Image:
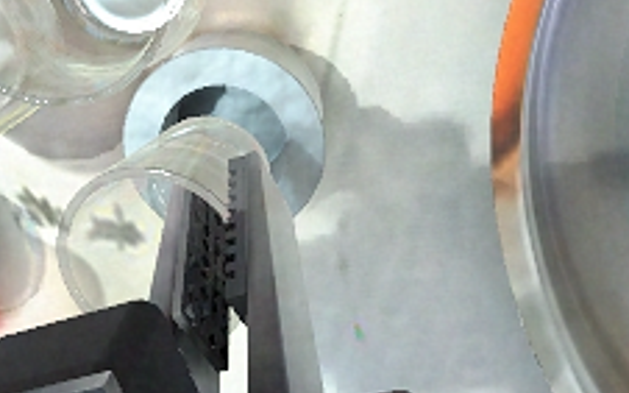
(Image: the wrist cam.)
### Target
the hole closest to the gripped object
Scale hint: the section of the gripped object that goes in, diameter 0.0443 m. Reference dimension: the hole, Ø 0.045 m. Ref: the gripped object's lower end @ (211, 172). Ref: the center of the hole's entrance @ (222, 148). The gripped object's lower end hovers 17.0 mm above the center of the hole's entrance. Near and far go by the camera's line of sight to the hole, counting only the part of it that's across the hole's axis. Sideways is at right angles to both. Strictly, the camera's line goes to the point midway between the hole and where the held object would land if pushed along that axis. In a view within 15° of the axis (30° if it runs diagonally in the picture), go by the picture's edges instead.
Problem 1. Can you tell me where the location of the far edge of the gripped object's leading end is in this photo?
(192, 220)

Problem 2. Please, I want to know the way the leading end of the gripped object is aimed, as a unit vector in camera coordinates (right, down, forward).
[0.21, -0.27, 0.94]

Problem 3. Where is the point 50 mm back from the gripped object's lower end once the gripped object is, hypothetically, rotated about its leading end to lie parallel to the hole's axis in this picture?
(180, 249)

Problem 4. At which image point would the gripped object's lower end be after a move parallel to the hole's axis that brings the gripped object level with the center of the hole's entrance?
(219, 154)

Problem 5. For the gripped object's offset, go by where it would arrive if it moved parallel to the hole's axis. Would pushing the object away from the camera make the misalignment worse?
Yes

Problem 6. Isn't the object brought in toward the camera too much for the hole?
No

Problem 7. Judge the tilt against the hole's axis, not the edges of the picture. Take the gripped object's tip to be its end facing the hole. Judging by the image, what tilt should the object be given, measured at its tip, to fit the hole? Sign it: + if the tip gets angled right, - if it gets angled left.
-5°

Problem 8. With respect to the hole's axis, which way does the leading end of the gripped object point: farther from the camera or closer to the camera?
closer

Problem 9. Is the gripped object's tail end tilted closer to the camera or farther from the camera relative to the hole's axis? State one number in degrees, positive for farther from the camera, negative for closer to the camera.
4
